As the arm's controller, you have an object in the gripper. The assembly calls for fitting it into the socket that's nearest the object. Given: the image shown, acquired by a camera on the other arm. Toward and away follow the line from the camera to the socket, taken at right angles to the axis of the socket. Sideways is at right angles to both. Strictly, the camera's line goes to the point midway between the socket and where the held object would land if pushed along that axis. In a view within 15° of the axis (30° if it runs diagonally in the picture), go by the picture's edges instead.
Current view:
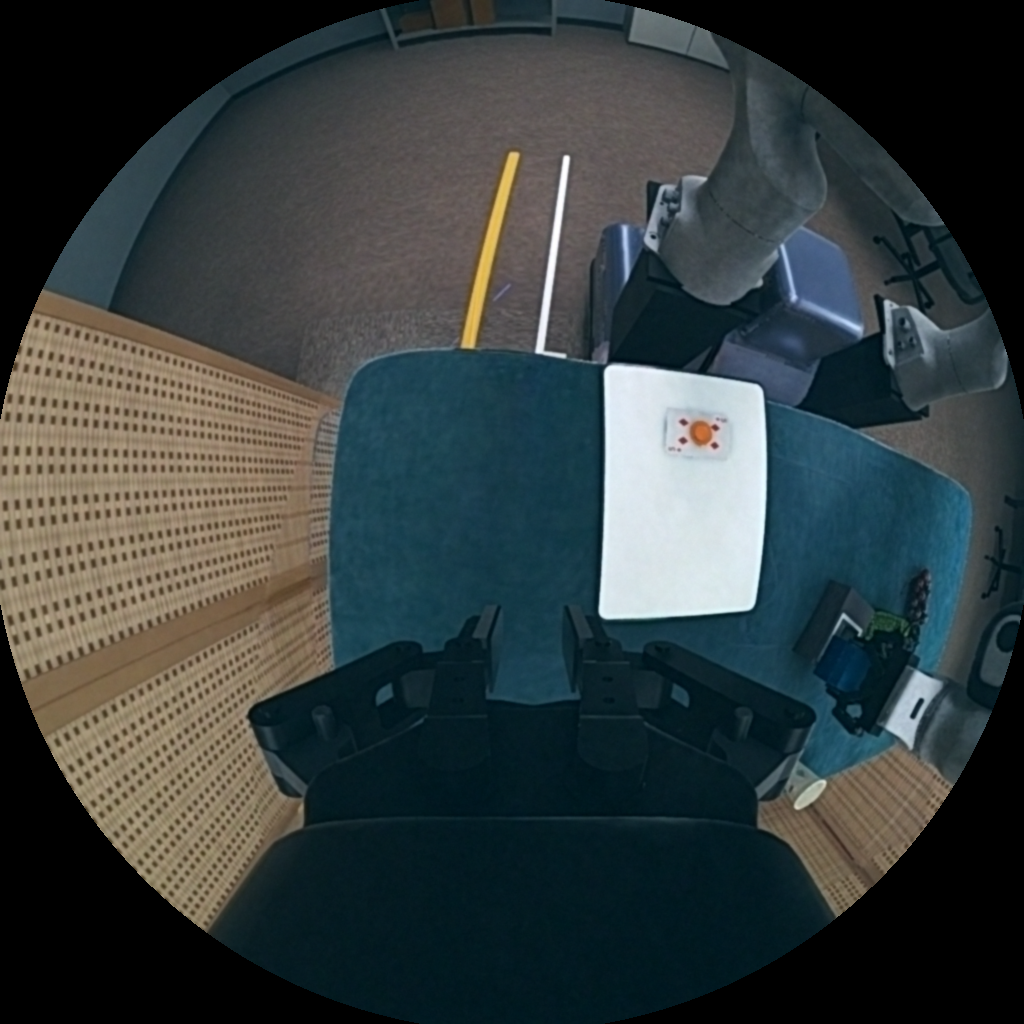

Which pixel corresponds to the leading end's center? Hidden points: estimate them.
[833, 659]
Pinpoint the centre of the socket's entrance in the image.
[841, 645]
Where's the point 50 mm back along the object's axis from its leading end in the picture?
[853, 670]
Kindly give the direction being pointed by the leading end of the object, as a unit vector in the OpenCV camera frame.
[0.16, 0.02, 0.99]
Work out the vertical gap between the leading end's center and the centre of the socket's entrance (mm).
7.8 mm
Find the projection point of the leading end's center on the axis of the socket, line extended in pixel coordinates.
[844, 646]
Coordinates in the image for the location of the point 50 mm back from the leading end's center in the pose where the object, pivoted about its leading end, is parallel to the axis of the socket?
[855, 673]
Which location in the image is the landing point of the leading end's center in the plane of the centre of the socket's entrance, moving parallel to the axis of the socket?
[830, 657]
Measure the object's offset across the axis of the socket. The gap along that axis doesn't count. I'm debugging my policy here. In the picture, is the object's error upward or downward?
Downward
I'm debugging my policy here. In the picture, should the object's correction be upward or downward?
Upward
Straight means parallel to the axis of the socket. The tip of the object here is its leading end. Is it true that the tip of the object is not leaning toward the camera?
Yes
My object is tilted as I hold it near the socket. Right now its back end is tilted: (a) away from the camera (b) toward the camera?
b
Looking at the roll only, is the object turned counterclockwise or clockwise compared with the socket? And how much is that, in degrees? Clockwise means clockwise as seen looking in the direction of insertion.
counterclockwise, 3.2 deg
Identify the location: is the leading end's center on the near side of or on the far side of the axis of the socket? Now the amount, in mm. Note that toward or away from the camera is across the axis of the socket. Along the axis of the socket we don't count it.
Hard to tell from this view: somewhere between 17.0 mm to the near side and 4.0 mm to the near side. I'd look again from closer, or from another side.
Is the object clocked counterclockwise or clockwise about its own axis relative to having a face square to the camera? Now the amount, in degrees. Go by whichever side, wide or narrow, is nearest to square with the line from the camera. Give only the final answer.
counterclockwise, 0.3 deg
